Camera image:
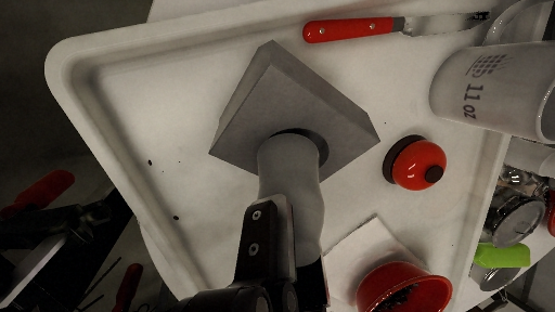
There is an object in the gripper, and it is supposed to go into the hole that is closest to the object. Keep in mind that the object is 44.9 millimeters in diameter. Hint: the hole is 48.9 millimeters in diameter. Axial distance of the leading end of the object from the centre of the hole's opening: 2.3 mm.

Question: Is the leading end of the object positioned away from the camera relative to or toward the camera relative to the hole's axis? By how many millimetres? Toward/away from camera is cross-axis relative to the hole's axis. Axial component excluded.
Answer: Away, 2 mm
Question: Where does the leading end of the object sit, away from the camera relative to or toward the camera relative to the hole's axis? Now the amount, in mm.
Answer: Away, 2 mm
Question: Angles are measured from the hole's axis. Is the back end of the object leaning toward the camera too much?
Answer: Yes
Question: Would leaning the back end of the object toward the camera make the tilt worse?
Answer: Yes
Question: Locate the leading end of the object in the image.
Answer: x=287, y=158
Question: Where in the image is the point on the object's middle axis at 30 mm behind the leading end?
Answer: x=289, y=191
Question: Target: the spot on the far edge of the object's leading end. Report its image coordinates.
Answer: x=288, y=179
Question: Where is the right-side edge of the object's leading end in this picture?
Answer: x=319, y=157
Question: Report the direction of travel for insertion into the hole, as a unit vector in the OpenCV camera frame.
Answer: [0.03, -0.72, 0.70]
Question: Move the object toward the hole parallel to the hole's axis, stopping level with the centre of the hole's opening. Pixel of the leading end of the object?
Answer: x=287, y=156
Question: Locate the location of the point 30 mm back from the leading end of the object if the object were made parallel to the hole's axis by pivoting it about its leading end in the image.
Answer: x=288, y=193
